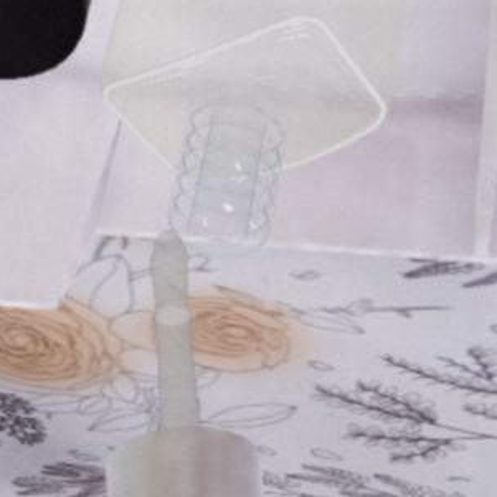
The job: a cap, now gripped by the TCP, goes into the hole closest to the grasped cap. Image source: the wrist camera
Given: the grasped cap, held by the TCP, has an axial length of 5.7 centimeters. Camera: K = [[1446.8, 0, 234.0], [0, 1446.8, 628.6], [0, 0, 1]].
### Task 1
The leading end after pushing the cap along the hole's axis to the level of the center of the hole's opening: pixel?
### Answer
(173, 202)
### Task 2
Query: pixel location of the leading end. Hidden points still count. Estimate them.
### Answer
(166, 235)
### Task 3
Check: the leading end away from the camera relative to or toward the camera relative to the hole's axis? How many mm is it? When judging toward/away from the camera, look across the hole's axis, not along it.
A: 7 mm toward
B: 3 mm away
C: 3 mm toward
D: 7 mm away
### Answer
C
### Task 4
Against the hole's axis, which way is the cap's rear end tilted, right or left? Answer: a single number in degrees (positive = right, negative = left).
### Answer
13
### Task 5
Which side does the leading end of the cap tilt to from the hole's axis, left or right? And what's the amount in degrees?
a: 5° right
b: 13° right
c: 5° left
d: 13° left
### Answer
d
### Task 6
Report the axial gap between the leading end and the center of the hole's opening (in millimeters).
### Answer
4 mm
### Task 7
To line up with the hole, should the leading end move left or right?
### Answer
right
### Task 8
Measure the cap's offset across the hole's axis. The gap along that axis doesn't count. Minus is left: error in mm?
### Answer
-5 mm
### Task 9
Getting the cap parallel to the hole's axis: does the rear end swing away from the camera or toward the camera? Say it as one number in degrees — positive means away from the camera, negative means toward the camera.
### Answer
3
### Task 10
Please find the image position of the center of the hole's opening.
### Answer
(217, 231)
